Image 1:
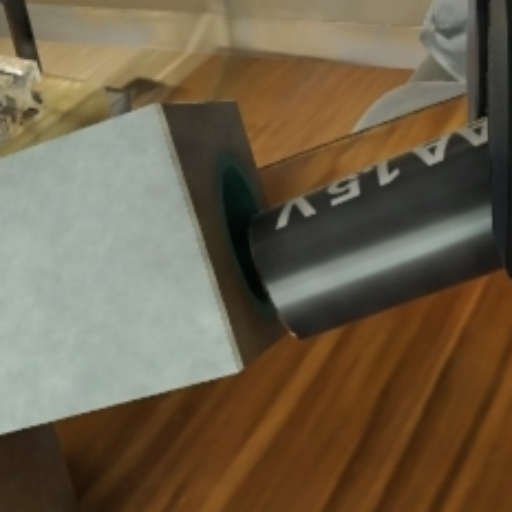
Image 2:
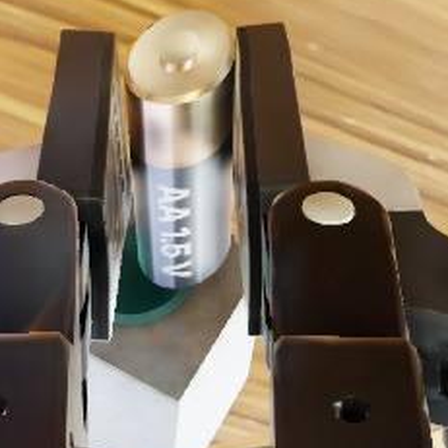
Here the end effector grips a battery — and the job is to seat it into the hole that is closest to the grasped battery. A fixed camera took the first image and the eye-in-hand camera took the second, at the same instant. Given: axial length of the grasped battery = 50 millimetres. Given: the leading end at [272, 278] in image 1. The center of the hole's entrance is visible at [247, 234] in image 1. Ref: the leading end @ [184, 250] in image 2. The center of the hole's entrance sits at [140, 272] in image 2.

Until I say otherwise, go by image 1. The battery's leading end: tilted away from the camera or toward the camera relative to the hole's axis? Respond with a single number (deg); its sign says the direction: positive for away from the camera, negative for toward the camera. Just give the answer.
-1
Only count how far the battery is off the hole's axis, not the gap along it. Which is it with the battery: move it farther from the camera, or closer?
Move it farther from the camera, 4 mm.
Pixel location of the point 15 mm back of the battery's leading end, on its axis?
[398, 228]
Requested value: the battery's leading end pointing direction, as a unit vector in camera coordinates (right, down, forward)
[-0.87, 0.36, 0.34]
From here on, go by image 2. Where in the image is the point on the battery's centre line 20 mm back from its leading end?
[182, 179]
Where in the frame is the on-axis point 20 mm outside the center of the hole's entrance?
[144, 195]
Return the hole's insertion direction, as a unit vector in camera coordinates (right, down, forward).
[-0.04, 0.69, 0.72]
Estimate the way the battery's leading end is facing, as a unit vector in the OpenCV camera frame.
[0.03, 0.64, 0.77]
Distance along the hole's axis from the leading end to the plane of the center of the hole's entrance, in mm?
3 mm
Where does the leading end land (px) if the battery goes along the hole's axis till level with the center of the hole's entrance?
[183, 260]
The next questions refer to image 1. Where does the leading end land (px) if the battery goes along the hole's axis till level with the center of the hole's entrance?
[251, 285]
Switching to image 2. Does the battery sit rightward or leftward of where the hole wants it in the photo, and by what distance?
Rightward, 7 mm
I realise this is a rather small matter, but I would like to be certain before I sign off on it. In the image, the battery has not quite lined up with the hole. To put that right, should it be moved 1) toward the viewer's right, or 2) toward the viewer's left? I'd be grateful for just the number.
2
